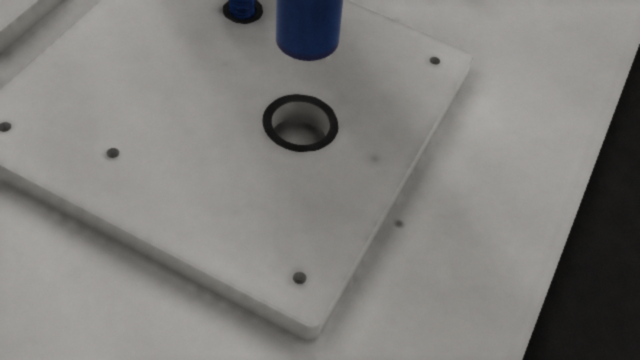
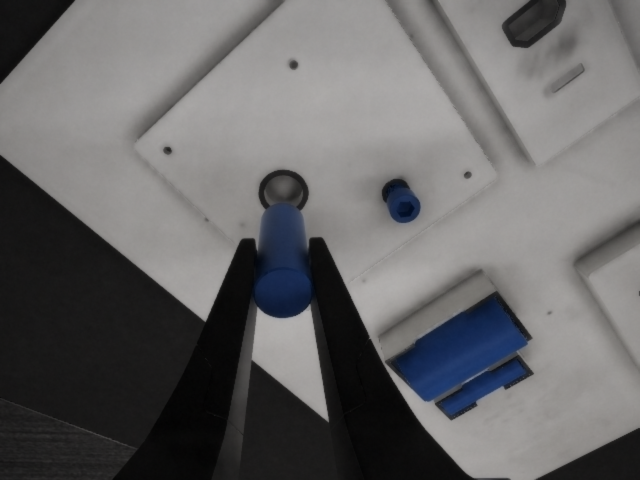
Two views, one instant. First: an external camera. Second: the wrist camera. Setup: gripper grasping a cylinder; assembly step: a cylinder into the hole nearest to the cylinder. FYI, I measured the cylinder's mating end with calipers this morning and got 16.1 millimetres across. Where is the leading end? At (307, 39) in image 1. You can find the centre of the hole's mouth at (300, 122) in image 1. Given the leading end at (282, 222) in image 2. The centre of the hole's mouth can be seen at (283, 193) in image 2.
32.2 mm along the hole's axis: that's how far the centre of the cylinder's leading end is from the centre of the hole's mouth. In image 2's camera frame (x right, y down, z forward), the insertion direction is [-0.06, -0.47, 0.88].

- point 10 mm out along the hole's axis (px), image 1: (304, 98)
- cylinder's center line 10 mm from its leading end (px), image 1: (308, 8)
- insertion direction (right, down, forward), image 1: [-0.11, 0.60, 0.79]
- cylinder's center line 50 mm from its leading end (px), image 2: (284, 293)
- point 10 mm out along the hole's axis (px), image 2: (283, 202)
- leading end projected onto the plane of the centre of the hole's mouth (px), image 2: (283, 190)
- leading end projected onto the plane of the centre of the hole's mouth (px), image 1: (296, 123)
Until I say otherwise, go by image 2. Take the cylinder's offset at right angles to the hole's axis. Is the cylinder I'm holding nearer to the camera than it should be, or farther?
It's nearer than it should be.
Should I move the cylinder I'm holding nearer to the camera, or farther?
I should move it farther.
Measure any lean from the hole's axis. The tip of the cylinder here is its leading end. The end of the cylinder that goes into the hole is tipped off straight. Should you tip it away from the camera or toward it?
toward
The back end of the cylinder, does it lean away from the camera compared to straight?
No
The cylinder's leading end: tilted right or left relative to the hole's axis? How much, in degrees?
left, 1.2°
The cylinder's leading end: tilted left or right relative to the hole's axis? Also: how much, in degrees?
left, 1.2°
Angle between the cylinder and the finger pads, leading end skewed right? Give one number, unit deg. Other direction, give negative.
-0.3
